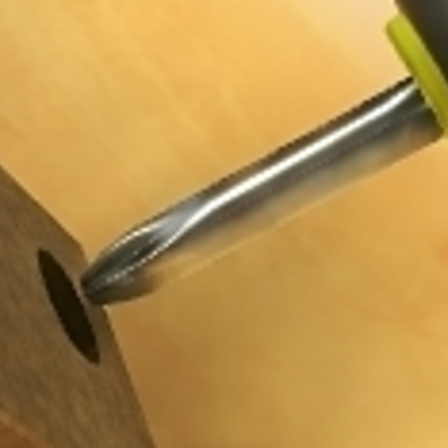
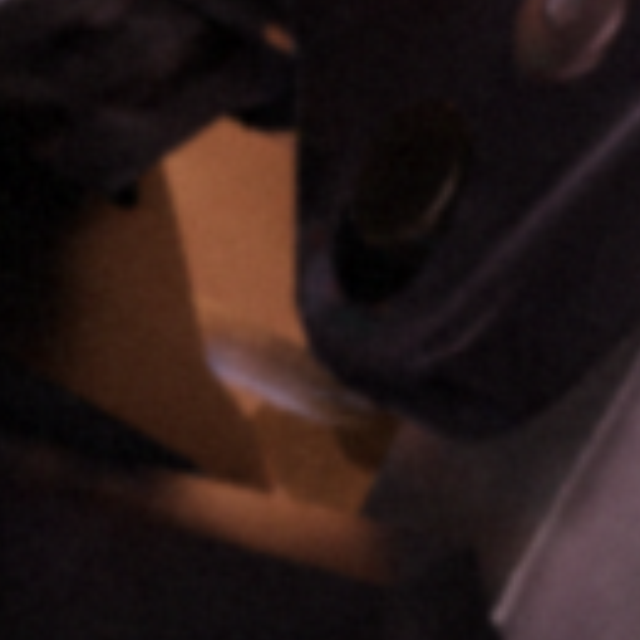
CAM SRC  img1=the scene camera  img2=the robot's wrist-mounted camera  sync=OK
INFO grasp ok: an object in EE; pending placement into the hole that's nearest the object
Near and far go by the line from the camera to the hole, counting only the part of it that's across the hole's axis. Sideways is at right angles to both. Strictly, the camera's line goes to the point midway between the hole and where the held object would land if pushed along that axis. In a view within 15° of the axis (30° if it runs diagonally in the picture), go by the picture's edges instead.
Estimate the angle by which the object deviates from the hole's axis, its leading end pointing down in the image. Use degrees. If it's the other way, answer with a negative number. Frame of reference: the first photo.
+1
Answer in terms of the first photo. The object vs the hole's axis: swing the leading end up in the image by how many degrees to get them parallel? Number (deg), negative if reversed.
+1
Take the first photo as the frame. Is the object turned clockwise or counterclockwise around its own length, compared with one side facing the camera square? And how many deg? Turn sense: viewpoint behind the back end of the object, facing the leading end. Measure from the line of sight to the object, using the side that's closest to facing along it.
Can't tell exactly from this view: probably between 45 deg clockwise and 17 deg clockwise. A closer look or another angle would help.
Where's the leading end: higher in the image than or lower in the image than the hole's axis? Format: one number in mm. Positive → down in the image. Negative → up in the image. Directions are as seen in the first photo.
-0.5
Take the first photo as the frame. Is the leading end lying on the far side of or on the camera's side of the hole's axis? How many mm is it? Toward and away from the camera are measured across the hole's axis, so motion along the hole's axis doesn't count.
camera's side, 0.4 mm
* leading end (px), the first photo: [85, 292]
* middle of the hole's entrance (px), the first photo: [68, 306]
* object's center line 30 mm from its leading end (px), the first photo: [364, 143]
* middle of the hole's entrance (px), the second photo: [384, 411]
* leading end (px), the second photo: [370, 409]
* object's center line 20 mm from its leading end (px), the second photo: [223, 343]
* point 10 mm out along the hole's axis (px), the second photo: [314, 377]
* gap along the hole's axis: 2.2 mm
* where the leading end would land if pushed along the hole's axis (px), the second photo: [385, 416]
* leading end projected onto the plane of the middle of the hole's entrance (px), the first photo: [66, 302]
